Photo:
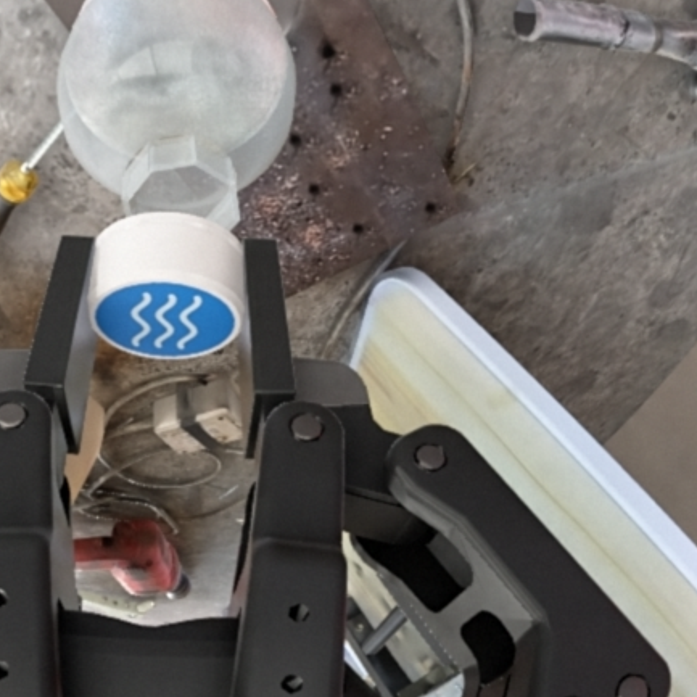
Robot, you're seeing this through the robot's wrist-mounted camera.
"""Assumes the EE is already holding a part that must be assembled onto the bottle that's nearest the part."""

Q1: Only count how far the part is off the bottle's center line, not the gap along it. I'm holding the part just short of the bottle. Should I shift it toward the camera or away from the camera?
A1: I should shift it toward the camera.
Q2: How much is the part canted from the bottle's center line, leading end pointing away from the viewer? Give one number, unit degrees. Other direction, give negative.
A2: -11.3
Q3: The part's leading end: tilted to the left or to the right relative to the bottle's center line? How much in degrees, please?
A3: 4.4 degrees right
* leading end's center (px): (168, 264)
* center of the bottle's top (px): (181, 210)
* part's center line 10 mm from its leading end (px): (166, 305)
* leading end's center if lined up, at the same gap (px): (183, 248)
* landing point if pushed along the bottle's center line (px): (167, 225)
